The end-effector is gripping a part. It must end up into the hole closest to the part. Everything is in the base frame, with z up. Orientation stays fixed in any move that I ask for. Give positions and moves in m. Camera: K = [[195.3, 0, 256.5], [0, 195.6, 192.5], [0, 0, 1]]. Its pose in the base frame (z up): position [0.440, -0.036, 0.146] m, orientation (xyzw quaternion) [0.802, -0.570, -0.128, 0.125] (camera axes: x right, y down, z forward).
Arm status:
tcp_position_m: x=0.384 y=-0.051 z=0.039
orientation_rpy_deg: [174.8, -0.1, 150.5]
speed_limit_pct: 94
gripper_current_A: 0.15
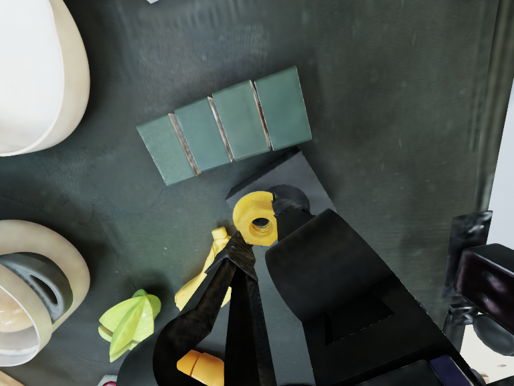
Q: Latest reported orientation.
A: [174.8, -0.1, 150.5]
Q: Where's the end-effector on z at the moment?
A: 0.039 m
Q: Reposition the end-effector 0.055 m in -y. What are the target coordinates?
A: x=0.384 y=-0.106 z=0.039
